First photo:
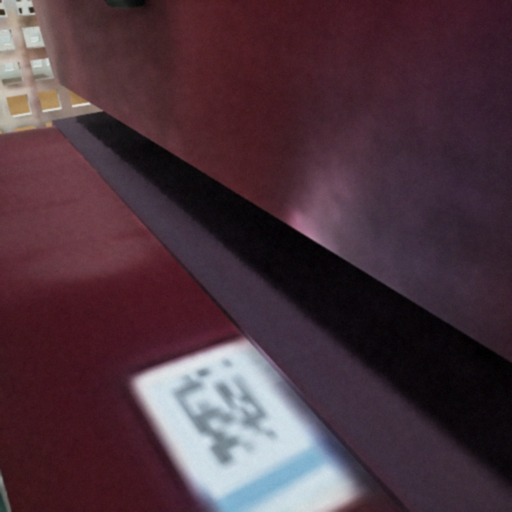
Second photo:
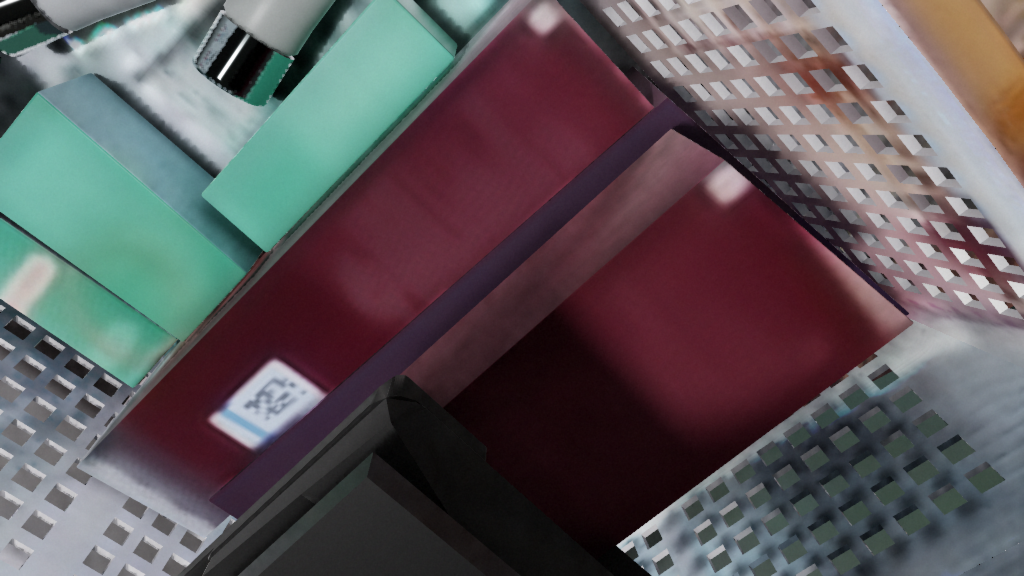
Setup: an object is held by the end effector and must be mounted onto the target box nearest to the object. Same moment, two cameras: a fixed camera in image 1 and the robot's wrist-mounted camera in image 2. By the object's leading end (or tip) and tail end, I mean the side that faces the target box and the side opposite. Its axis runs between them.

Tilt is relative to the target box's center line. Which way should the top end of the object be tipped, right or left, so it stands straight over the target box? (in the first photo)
It should be tipped right.
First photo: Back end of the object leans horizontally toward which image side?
Left
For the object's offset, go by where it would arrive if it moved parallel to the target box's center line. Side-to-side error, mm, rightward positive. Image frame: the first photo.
5.1 mm
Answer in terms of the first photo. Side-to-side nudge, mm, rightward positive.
-5.1 mm
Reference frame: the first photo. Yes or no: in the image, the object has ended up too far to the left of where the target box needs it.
No
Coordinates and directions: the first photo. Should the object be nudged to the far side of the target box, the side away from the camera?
Yes
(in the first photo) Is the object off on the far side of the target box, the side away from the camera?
No
